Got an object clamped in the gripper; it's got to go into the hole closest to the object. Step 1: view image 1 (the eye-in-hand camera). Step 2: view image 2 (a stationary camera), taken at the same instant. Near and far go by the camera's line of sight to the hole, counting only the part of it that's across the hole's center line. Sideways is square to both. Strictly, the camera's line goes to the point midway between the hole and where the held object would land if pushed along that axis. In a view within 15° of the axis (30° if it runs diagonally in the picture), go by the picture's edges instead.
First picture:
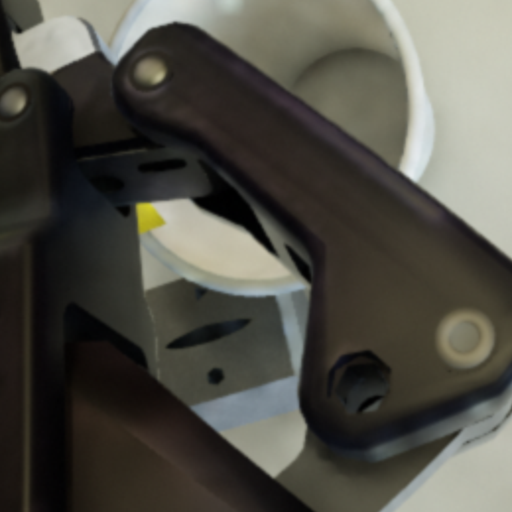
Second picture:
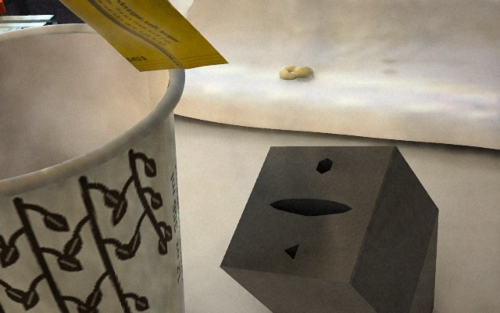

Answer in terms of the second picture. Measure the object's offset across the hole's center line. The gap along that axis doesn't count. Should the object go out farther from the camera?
Yes
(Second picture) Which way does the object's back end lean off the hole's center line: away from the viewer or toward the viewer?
Toward
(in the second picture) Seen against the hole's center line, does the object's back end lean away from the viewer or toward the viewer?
Toward
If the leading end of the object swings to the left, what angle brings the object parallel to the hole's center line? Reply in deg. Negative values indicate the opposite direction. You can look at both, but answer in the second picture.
+3
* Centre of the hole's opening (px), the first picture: x=207, y=333
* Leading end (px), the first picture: x=115, y=242
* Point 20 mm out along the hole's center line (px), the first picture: x=187, y=312
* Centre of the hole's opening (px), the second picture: x=308, y=207
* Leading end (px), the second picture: x=182, y=68
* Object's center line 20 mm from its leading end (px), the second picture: x=127, y=15
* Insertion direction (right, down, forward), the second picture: [0.52, 0.57, 0.64]
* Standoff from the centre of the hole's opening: 67.9 mm
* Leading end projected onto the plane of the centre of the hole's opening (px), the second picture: x=313, y=215
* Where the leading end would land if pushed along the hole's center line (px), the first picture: x=199, y=328
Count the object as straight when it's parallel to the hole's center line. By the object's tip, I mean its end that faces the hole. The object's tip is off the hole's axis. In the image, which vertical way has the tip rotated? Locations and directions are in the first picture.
Down
